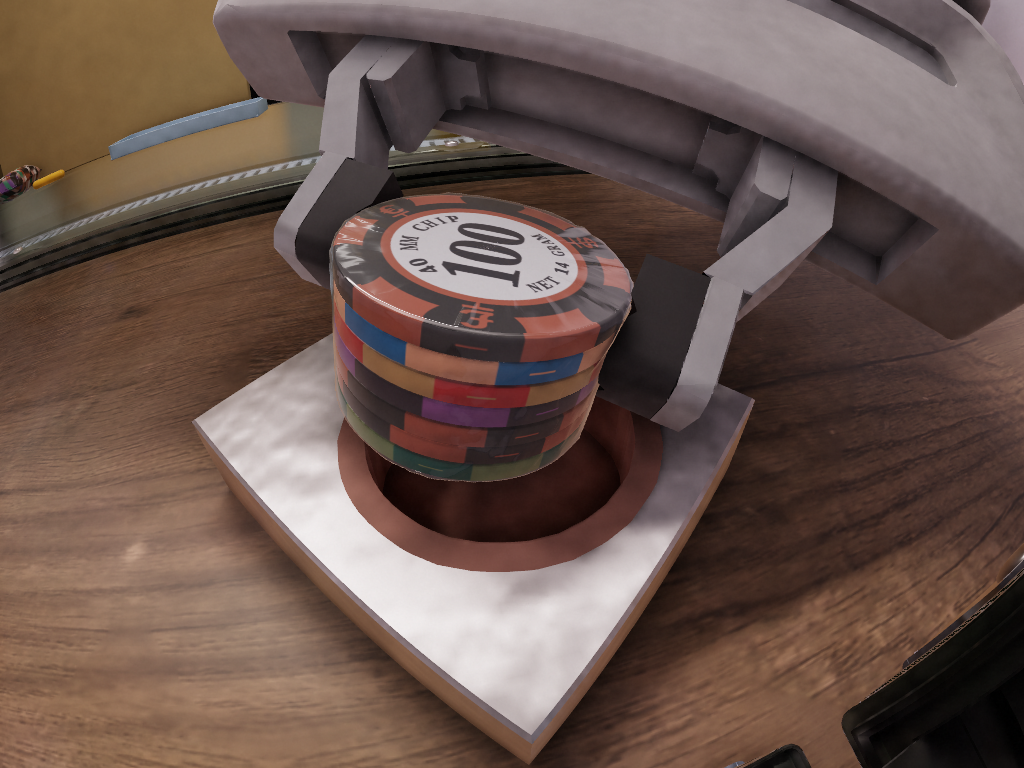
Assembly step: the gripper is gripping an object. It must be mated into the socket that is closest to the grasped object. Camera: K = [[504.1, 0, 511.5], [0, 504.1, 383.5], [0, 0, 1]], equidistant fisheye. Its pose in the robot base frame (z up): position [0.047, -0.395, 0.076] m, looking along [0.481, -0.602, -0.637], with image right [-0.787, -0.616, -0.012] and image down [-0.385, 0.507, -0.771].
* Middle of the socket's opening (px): (499, 426)
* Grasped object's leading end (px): (463, 385)
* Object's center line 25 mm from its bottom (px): (486, 245)
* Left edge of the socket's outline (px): (364, 434)
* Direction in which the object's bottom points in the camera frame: [-0.18, 0.74, 0.64]
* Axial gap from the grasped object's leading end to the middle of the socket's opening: 4.6 mm
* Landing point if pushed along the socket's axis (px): (465, 406)
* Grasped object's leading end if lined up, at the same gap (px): (498, 404)

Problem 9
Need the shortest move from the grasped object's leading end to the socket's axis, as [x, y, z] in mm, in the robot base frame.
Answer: [-7.7, 0.2, 0.0]

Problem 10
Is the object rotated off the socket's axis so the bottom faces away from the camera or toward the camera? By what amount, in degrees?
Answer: Away, 2 deg

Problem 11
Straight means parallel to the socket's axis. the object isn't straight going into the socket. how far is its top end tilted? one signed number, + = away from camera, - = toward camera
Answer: -2°

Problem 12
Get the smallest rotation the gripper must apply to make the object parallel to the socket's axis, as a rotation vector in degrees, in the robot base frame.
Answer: [-6, 10, 0]

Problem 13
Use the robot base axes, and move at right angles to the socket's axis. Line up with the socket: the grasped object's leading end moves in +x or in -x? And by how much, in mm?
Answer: -x, 7.7 mm

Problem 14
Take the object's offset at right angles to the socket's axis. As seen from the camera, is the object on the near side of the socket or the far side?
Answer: far

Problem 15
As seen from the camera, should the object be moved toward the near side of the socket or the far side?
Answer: near

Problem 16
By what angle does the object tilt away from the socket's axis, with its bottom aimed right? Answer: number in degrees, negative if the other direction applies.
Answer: -11

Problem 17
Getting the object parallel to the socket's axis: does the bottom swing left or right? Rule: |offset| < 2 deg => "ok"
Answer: Right
